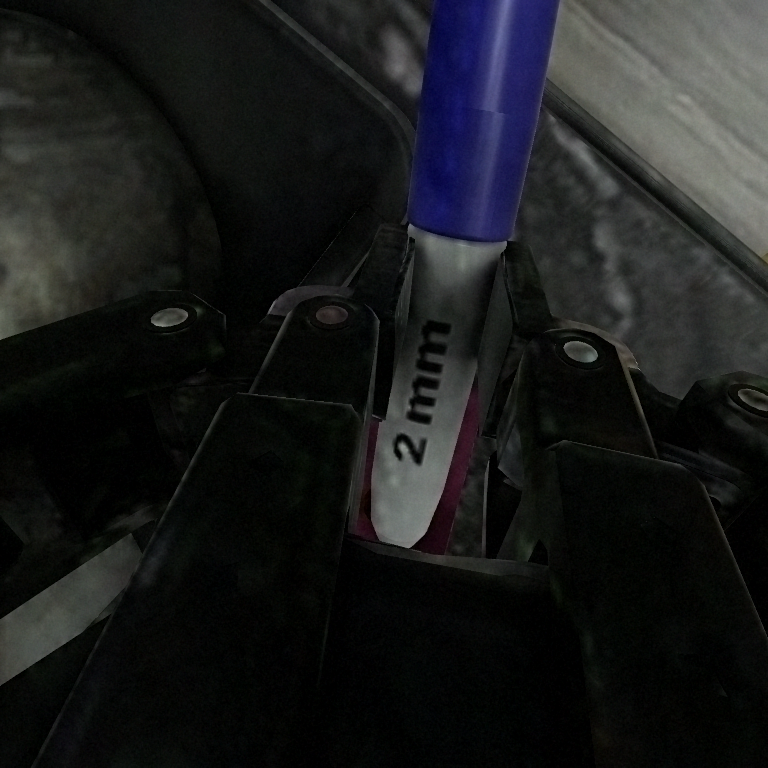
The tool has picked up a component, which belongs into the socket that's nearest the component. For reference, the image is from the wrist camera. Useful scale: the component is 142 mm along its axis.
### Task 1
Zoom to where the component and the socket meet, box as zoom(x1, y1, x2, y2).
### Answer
zoom(200, 300, 600, 700)
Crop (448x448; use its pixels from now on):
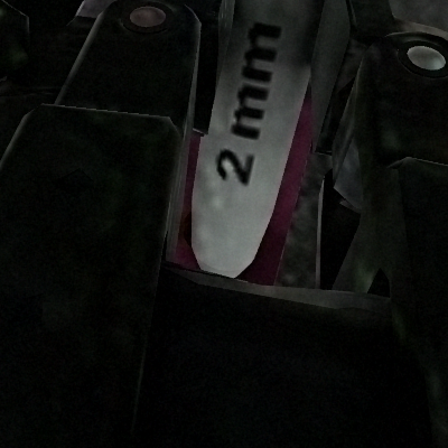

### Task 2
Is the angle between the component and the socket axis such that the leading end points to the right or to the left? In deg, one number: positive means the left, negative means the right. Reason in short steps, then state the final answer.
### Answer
Leading end at [219, 265]
50 mm back along its center line: [253, 87]
If it were straight, that would be at [250, 92]
The difference has a component of 1.9 px to the right
At about 5.02 px/mm, that's 1.9 / 5.02 = 0.4 mm
Its tail end leans asin(0.4 / 50) = 0° that way
Final answer: 0

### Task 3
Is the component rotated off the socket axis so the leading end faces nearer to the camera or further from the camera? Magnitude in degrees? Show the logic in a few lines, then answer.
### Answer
If it were straight, the component would be seen about 41° from end-on
It's seen about 44° from end-on
Its tail end leans 44 - 41 = 3° further from the camera, so its leading end points nearer to the camera
Final answer: 3° nearer

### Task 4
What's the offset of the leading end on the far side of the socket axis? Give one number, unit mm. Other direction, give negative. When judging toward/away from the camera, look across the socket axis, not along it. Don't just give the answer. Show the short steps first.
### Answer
Leading end at [219, 265], socket at [222, 231]
Gap along the axis ≈ 1.0 mm
Pushed straight in, it lands at [219, 267]
Its miss has a component of 36.4 px nearer to the camera
Scale that way ≈ 2.95 px/mm
Offset = 36.4 / 2.95 = 12.3 mm
Final answer: -12.3
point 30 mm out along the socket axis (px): [238, 141]
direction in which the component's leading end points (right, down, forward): [-0.12, 0.87, 0.48]
